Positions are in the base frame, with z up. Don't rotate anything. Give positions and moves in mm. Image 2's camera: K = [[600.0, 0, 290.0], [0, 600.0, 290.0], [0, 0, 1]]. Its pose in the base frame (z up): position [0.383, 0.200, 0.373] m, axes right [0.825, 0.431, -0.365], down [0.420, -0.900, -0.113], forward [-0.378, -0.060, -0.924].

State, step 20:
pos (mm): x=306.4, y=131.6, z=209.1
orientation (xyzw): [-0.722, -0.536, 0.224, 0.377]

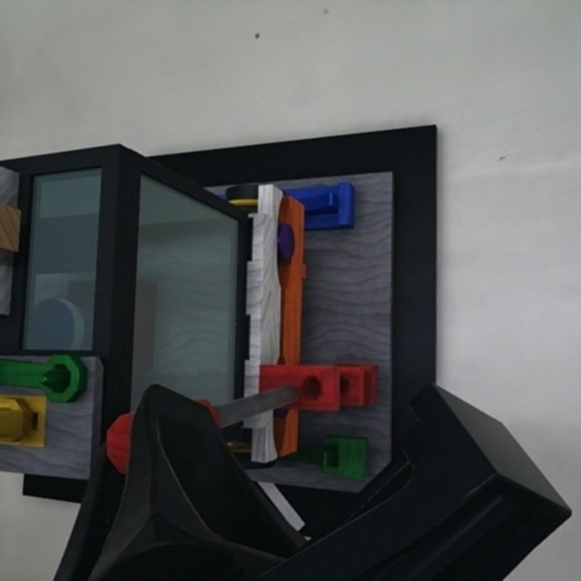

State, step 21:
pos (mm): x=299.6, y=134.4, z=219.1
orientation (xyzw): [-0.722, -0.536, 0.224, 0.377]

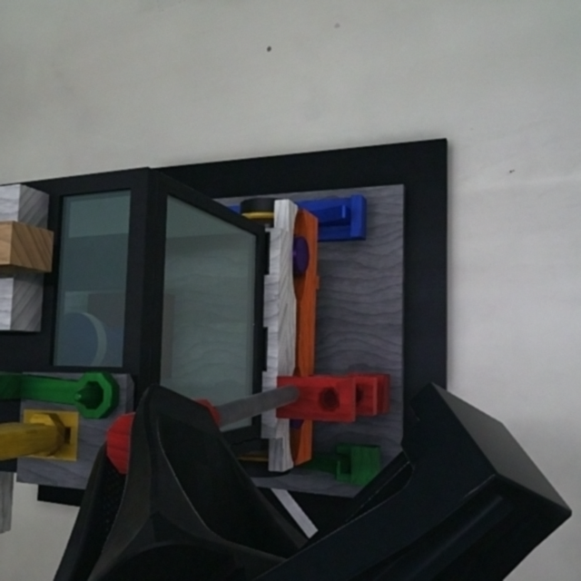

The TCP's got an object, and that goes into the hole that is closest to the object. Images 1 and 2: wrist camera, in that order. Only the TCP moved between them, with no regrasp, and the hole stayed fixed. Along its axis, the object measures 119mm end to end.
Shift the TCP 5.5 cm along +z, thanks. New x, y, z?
x=299.6, y=134.4, z=274.1
